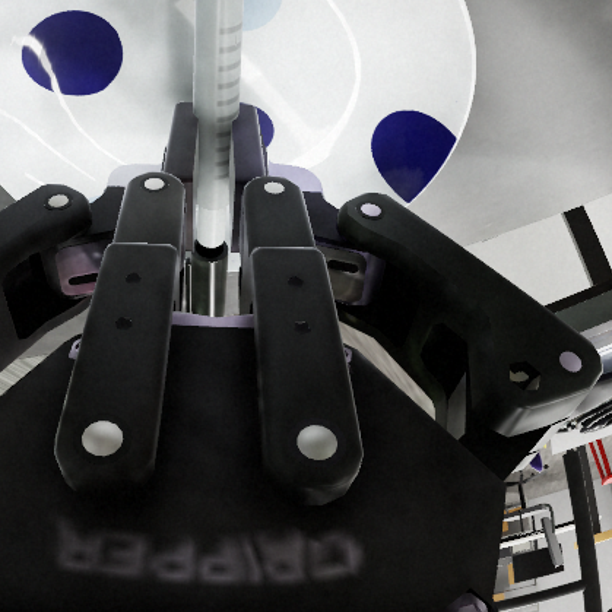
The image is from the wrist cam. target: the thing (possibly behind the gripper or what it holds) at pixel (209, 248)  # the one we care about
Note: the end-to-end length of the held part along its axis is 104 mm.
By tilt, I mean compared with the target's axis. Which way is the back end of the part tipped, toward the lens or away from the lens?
Toward the lens

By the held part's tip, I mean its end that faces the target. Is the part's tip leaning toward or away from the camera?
It's leaning away from the camera.

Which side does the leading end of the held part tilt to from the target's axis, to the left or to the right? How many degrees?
left, 0.2°

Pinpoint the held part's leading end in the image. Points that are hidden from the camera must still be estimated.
[210, 237]

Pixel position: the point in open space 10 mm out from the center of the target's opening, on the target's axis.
[210, 225]

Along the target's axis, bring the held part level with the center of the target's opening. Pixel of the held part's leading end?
[210, 248]
